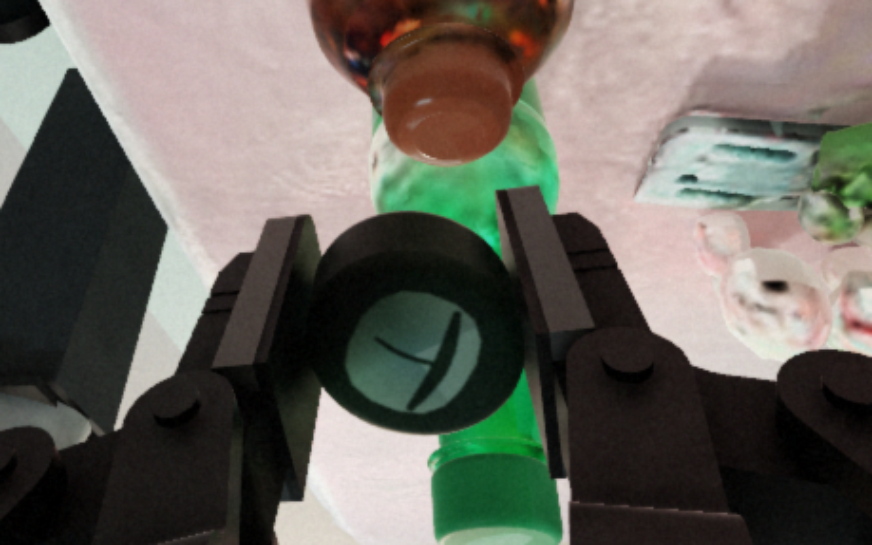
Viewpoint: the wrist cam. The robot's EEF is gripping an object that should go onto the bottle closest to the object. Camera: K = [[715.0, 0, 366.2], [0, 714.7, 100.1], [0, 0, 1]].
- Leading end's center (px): (412,291)
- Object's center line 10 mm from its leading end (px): (411,329)
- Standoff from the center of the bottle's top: 35.9 mm
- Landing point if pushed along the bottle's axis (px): (408,126)
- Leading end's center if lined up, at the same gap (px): (460,301)
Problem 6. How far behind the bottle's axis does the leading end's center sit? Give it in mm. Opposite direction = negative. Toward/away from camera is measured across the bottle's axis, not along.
-3.5
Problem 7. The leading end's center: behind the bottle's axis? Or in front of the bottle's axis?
In front
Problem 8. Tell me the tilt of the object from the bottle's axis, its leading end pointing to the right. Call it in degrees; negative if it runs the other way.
0
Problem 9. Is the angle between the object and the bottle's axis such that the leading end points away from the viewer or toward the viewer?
Away
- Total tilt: 28°
